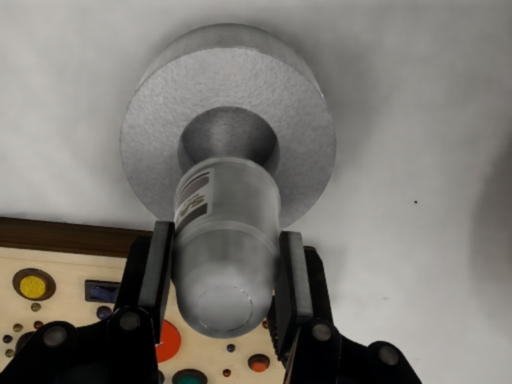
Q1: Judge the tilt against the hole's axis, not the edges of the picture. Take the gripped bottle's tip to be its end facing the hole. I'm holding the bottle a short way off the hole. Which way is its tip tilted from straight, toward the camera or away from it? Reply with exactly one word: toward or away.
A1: away

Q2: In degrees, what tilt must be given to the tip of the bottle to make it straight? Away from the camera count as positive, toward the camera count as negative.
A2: -5°

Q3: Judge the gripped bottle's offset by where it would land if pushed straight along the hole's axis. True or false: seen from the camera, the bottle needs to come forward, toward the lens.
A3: True

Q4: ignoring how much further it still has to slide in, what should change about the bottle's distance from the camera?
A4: make it closer

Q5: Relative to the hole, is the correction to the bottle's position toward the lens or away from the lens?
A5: Toward the lens
